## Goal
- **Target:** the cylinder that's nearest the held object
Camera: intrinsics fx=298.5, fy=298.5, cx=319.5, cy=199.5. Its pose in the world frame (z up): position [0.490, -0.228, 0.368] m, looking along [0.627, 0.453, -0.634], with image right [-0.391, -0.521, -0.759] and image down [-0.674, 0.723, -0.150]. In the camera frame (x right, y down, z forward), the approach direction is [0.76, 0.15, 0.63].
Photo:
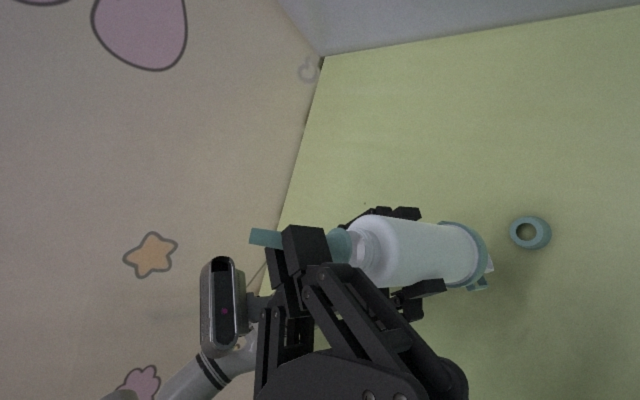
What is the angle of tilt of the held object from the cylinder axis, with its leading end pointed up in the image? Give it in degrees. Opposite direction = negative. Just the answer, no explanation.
-4
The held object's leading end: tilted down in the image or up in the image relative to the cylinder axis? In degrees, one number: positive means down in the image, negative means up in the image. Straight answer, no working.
4
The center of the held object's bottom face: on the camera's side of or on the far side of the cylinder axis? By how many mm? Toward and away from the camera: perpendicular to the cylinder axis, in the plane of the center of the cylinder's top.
camera's side, 7.4 mm
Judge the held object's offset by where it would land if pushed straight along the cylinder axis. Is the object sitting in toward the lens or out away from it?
in
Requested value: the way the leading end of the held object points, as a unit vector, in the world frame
[-0.09, 0.01, -1.00]
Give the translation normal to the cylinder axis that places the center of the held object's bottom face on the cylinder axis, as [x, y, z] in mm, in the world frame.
[5.2, 5.2, 0.0]
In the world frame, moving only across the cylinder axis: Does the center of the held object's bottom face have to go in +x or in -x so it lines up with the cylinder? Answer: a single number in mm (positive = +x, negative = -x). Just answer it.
5.2
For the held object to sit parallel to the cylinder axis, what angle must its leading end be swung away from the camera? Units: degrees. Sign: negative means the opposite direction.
3
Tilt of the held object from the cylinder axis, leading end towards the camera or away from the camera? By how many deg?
towards, 3°
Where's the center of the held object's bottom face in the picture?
(337, 249)
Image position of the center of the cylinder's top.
(350, 249)
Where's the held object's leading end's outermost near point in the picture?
(352, 250)
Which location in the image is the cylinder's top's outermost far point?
(335, 248)
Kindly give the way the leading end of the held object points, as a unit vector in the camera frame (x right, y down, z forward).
[0.79, 0.22, 0.58]
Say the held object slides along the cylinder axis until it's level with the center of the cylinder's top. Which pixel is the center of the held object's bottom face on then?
(360, 250)
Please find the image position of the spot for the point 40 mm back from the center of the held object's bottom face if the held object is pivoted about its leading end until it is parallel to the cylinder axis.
(266, 245)
